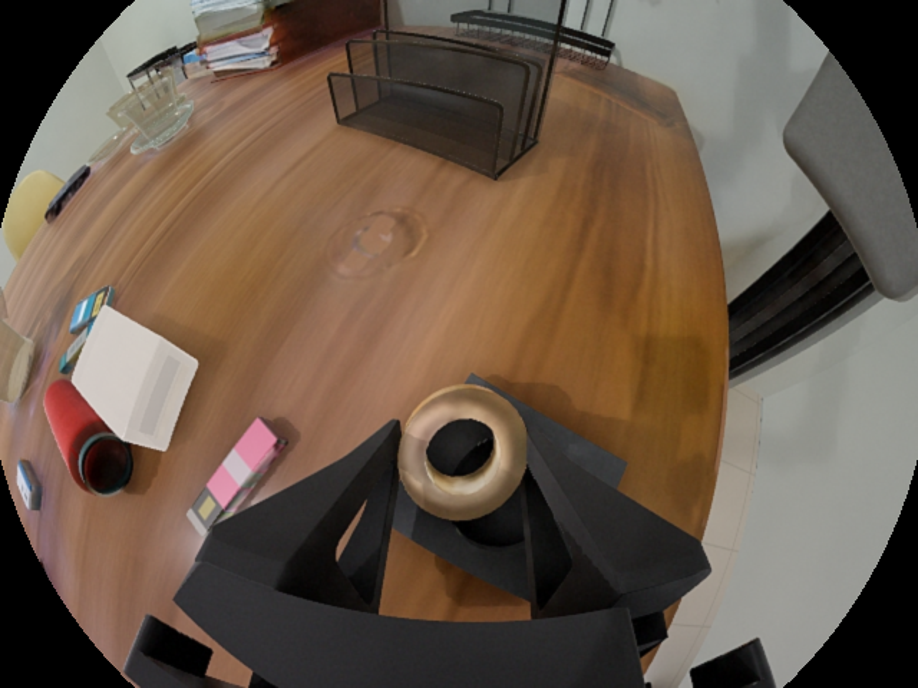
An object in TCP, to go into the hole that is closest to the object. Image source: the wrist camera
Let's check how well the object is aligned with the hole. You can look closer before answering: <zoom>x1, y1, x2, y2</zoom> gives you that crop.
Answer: <zoom>260, 280, 650, 670</zoom>
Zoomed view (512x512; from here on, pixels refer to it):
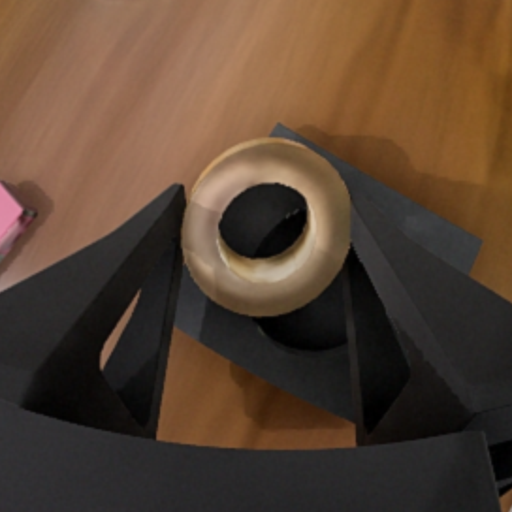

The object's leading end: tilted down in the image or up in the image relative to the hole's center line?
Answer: up

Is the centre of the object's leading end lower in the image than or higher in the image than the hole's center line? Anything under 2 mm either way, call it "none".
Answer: higher

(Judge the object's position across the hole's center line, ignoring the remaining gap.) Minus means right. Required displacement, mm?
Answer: -20 mm

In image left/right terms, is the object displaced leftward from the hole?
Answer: Yes
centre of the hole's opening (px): (327, 279)
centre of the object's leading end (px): (261, 216)
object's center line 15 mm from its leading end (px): (260, 230)
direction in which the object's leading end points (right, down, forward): [0.03, 0.07, 1.00]
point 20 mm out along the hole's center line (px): (341, 282)

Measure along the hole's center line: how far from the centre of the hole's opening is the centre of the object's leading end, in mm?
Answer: Hard to tell when looking along the axis: about 4 to 18 mm. A look from the side would help.
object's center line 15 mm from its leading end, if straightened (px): (264, 210)
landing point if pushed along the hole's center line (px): (260, 220)
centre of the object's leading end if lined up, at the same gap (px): (334, 281)
